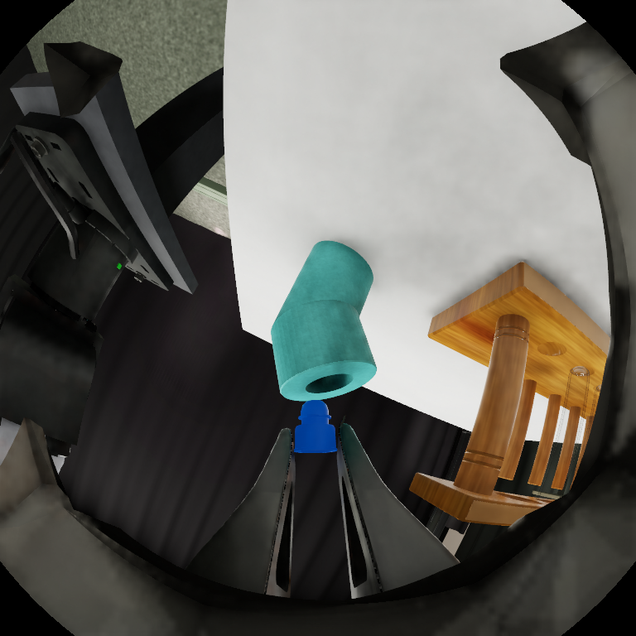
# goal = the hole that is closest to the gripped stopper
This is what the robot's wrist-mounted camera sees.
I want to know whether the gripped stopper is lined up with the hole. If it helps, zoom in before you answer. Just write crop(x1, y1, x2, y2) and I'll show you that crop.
crop(230, 330, 380, 480)
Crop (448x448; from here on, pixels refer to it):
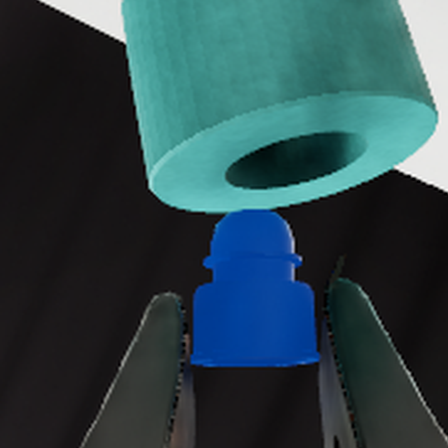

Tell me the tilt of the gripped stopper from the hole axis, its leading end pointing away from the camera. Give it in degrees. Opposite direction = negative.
-1

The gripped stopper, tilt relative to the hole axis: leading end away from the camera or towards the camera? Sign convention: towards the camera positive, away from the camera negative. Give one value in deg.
+1
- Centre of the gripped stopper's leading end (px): (252, 215)
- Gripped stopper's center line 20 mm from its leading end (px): (255, 362)

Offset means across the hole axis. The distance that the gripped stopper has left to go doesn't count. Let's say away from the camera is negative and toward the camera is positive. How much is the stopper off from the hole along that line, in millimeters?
-1.9 mm

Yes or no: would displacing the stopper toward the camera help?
Yes
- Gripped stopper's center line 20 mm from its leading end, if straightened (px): (285, 358)
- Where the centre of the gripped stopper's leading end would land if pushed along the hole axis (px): (243, 179)
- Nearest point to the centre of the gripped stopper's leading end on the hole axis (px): (306, 198)
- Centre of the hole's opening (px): (297, 162)
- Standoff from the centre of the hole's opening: 5.2 mm
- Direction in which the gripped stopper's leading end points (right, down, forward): [-0.02, -0.85, 0.53]
